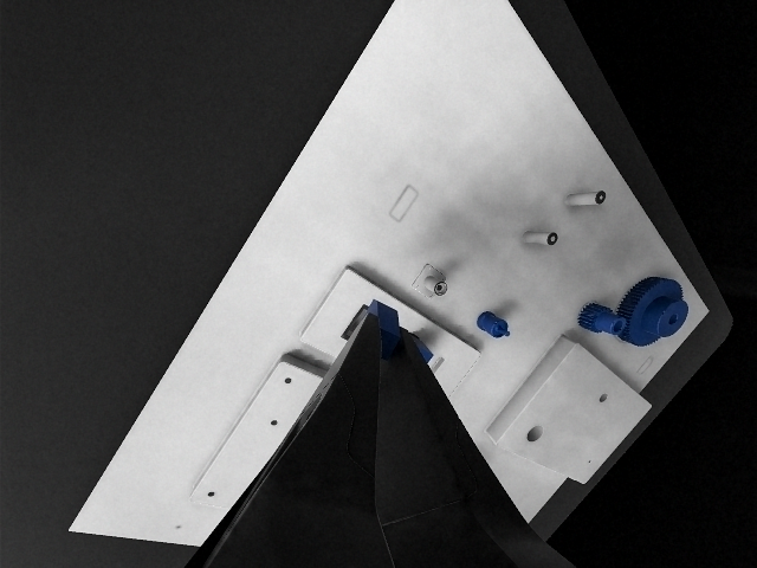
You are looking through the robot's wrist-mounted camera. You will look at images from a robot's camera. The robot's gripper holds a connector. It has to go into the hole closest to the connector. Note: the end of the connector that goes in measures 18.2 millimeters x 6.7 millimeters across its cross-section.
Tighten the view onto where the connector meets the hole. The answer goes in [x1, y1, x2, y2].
[260, 220, 420, 380]
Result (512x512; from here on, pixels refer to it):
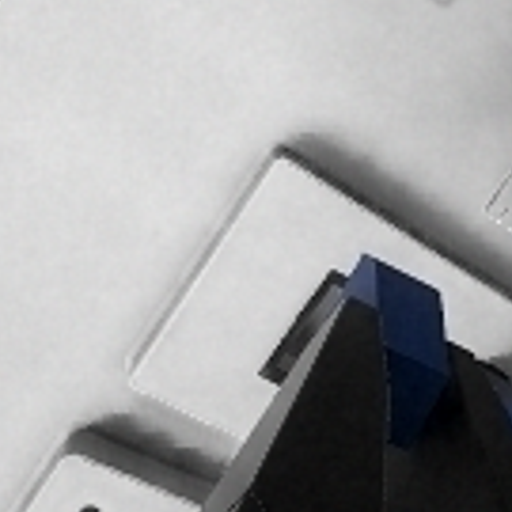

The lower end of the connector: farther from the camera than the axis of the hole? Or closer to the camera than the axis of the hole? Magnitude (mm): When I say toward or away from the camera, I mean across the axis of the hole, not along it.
Closer, 15.8 mm

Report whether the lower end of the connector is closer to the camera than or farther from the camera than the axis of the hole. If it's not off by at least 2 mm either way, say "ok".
Closer

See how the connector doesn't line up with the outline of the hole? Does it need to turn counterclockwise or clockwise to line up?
clockwise

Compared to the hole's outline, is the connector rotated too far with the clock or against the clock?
against

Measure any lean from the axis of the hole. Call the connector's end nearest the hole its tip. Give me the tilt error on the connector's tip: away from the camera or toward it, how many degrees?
Away from the camera, 4°

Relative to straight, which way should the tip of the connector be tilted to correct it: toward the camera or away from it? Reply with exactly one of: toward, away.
toward

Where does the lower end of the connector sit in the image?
[353, 317]

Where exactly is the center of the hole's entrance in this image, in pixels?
[320, 335]

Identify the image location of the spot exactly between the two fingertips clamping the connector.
[377, 346]

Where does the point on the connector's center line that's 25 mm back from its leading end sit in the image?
[392, 395]

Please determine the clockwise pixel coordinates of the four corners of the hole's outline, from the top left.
[333, 283], [365, 302], [307, 385], [274, 368]

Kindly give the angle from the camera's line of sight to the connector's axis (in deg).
22°

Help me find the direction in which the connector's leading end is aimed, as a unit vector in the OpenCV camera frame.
[-0.21, -0.19, 0.96]

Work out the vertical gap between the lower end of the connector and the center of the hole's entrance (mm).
30.5 mm

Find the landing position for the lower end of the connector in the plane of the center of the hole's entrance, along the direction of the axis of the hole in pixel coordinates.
[319, 249]

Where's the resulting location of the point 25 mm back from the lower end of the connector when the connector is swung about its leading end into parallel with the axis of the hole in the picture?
[398, 410]
